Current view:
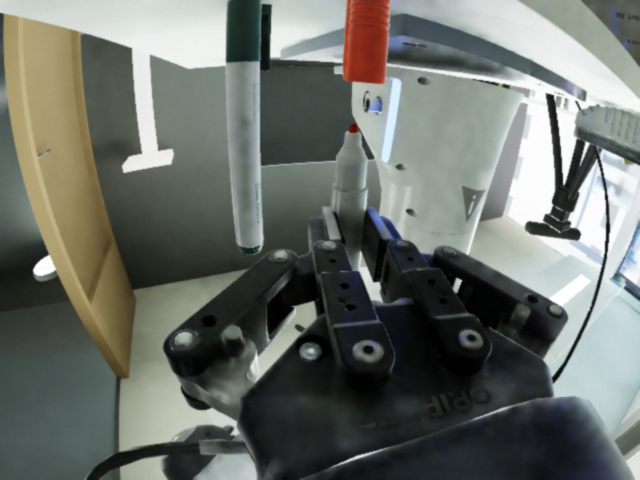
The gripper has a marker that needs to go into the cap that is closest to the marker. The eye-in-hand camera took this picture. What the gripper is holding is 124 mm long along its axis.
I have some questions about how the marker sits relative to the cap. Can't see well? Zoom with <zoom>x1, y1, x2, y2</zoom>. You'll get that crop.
<zoom>300, 70, 420, 190</zoom>
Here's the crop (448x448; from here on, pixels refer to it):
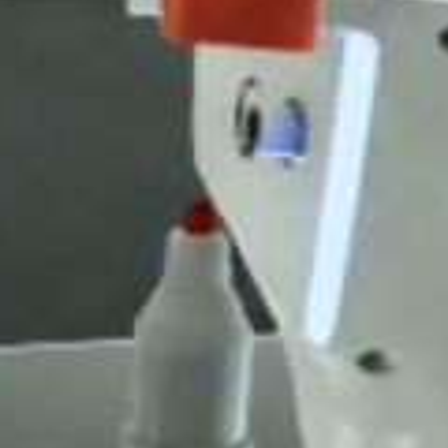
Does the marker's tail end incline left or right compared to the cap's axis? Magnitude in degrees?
0 deg
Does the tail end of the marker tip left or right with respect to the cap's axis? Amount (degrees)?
0 deg
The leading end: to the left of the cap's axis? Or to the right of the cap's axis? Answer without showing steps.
Left
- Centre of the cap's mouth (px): [242, 45]
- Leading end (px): [201, 201]
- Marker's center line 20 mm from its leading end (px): [191, 357]
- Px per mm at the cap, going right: 8.9
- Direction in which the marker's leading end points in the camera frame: [0.02, -0.85, -0.53]
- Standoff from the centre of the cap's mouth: 19.2 mm
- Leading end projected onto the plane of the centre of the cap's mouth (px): [210, 43]
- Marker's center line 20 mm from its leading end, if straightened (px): [190, 358]
